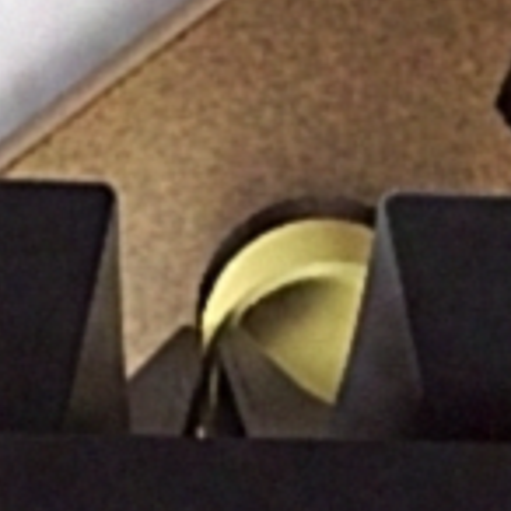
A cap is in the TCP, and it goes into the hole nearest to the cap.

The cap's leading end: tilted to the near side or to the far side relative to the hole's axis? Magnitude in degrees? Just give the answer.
2° to the far side
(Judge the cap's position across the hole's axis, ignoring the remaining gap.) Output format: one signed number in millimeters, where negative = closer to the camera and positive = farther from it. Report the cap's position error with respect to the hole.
-2.2
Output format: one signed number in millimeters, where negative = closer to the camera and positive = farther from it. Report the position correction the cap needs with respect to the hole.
2.2
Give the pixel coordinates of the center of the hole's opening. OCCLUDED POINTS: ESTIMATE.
(317, 315)
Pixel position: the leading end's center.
(322, 337)
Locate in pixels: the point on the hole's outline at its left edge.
(197, 331)
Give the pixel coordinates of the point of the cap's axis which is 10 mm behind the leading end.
(327, 380)
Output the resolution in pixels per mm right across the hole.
7.4
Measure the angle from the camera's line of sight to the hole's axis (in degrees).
29
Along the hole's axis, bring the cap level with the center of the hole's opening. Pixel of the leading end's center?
(317, 299)
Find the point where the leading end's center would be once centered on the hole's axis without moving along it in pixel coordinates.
(322, 353)
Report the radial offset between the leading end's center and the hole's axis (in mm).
2.2
